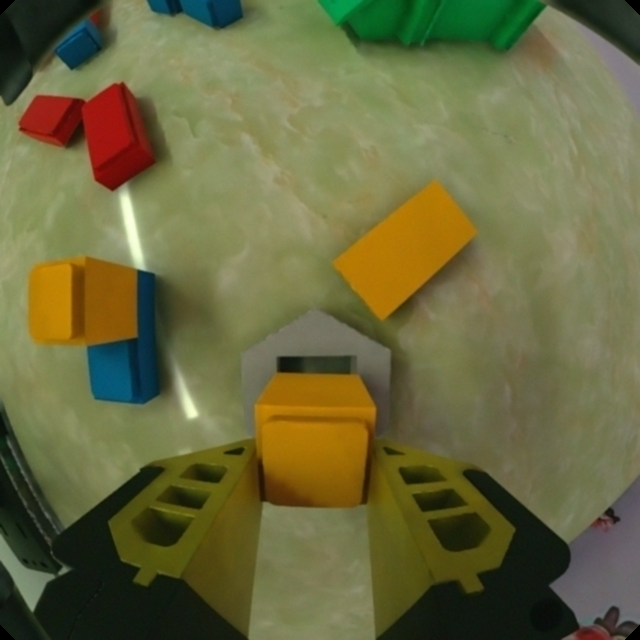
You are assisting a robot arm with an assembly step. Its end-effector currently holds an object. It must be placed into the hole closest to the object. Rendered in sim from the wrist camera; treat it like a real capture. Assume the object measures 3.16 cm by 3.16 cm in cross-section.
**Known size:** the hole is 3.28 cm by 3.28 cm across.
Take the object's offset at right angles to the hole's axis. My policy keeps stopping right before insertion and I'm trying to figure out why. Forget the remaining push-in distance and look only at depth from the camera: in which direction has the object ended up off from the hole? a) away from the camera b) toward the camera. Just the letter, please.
a
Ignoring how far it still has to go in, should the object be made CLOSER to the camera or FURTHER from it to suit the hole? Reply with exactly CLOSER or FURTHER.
CLOSER
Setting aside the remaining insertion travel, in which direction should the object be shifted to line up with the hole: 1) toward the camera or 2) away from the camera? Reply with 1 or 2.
1
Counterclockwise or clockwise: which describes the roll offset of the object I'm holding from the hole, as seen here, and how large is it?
Clockwise, 2°.
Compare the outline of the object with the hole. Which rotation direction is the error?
Clockwise
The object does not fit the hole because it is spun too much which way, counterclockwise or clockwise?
clockwise
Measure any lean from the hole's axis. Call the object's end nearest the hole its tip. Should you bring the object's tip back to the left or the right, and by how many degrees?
The left, 3°
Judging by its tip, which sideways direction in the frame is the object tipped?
Right
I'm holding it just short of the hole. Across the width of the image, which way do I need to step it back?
To the right.
